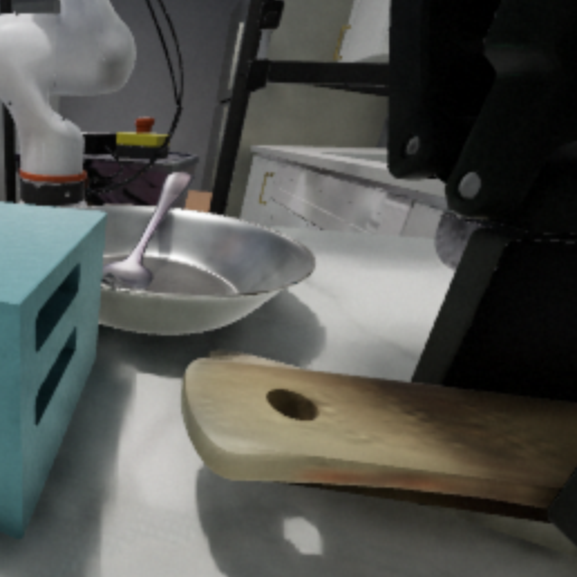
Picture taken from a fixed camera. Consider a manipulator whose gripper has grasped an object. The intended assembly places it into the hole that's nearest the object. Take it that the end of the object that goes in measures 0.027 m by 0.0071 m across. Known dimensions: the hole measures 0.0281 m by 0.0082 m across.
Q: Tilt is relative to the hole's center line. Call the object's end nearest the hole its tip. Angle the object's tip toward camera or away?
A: away
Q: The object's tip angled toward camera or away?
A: toward
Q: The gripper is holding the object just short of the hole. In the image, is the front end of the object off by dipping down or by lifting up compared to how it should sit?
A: down
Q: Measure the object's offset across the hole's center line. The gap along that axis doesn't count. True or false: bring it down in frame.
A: False
